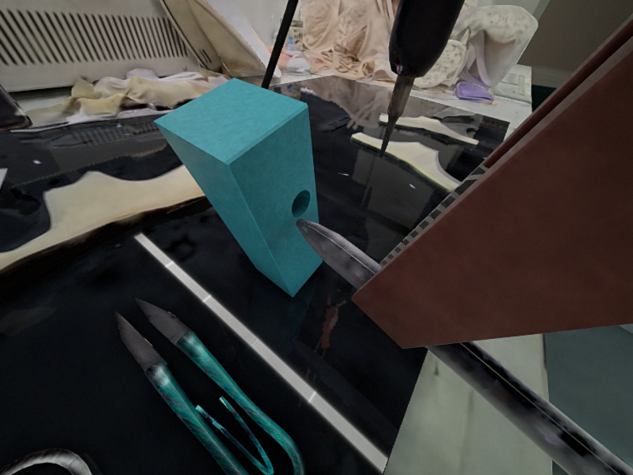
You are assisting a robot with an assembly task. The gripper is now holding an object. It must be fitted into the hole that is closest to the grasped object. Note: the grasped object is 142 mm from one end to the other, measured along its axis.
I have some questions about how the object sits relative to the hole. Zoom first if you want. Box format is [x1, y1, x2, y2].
[250, 120, 410, 280]
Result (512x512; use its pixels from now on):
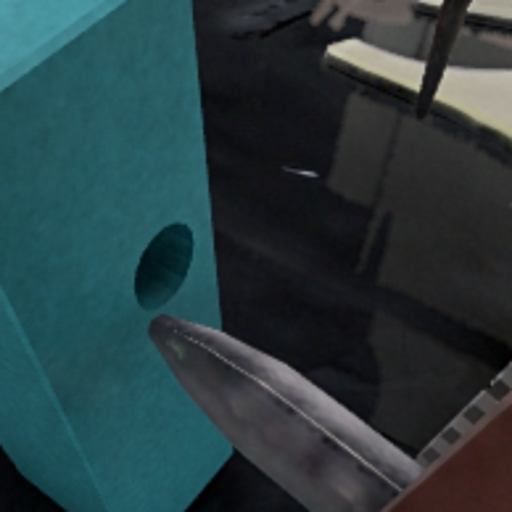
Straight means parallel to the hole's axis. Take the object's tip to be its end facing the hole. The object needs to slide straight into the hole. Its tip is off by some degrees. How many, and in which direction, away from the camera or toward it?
3 degrees, toward the camera.
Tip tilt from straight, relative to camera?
3° toward the camera.
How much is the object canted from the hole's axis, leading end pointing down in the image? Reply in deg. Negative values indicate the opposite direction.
-7
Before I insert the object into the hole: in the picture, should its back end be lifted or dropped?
Lifted
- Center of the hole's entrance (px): (164, 267)
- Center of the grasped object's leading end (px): (150, 320)
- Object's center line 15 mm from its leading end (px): (248, 400)
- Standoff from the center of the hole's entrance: 1.7 mm
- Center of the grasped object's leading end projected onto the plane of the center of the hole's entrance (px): (139, 313)
